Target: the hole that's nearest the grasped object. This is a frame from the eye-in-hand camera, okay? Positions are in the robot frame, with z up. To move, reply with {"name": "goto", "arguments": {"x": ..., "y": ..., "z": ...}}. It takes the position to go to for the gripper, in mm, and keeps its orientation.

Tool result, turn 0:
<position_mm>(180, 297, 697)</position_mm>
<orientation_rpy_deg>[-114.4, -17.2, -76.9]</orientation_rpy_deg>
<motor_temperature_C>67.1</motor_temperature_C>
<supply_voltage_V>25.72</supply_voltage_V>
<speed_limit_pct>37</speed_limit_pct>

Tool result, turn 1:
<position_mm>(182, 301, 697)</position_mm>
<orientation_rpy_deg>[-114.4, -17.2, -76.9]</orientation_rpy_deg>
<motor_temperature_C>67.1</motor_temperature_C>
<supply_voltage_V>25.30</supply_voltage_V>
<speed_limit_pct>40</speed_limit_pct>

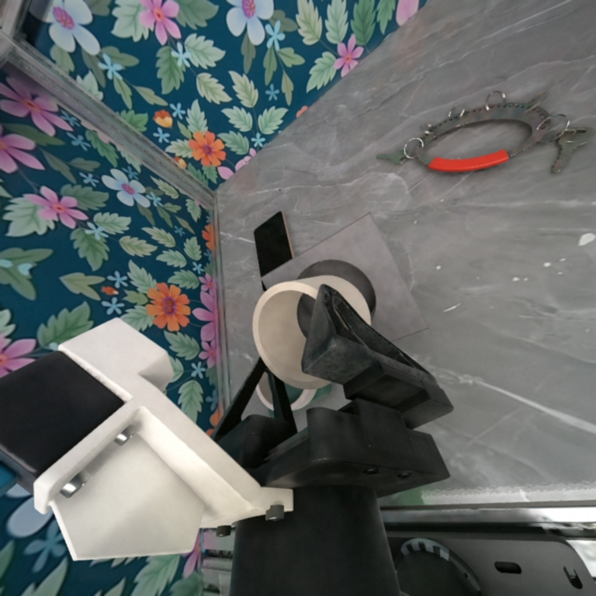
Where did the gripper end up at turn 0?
(180, 297, 697)

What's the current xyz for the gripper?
(182, 301, 697)
